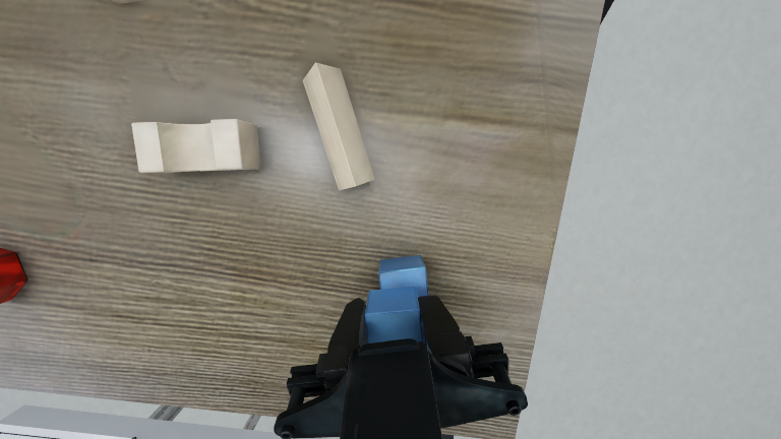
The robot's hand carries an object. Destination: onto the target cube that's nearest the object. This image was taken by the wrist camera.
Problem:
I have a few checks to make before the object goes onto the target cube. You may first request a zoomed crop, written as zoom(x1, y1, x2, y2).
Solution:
zoom(310, 200, 470, 360)
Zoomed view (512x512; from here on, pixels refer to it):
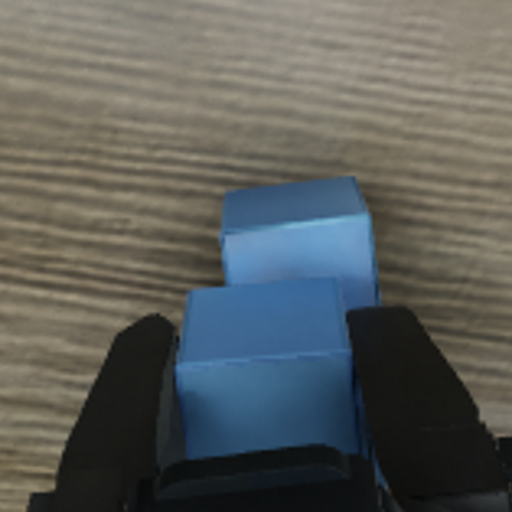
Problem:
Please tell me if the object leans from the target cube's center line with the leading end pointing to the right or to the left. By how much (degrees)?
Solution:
0.5° right
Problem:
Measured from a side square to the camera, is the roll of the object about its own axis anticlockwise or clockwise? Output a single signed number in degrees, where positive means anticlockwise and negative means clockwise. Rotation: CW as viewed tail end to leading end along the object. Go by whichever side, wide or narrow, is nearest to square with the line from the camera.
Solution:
5.0
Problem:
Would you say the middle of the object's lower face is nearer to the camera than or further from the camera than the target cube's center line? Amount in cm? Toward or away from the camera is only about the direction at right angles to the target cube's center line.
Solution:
0.87 cm further
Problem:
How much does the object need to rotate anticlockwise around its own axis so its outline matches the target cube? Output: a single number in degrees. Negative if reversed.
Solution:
1.0
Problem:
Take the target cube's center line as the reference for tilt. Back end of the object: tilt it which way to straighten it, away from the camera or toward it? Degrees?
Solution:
Toward the camera, 3.8°
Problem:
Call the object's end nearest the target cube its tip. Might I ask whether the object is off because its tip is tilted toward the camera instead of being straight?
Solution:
Yes
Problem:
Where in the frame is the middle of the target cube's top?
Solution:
(303, 296)
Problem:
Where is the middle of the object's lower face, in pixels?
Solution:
(269, 348)
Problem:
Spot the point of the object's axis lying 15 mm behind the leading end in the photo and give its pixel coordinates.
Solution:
(270, 389)
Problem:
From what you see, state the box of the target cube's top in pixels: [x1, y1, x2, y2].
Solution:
[216, 212, 388, 378]
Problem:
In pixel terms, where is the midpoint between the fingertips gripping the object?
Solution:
(268, 357)
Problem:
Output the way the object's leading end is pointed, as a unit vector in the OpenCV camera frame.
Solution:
[0.00, -0.22, 0.98]
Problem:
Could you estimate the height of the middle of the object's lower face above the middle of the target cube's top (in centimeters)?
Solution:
0.31
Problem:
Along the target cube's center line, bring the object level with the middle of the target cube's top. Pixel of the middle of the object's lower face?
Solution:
(269, 341)
